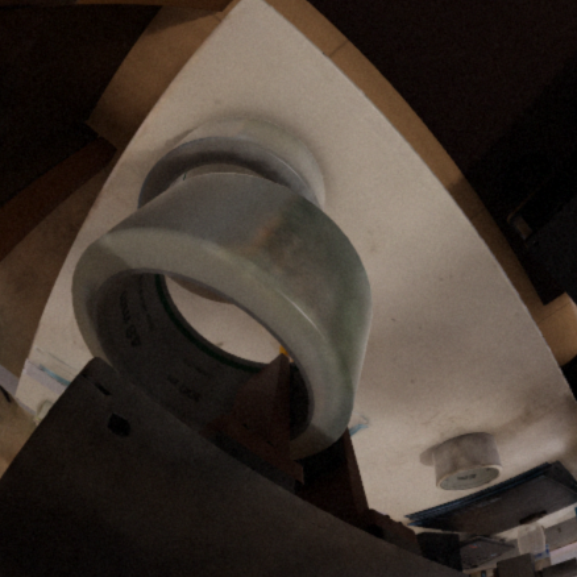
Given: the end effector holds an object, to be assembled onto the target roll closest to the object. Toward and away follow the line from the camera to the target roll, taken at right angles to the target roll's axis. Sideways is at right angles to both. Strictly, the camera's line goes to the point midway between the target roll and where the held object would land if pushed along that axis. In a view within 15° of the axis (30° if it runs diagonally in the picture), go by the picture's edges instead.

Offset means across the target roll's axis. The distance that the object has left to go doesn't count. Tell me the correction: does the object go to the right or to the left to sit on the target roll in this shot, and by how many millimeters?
To the left, 18.6 millimeters
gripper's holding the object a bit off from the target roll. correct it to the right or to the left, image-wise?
to the left
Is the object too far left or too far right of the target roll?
right
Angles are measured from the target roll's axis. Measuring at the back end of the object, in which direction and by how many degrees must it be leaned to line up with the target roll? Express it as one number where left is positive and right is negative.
-12°
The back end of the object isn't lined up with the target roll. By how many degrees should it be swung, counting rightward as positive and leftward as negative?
+12°
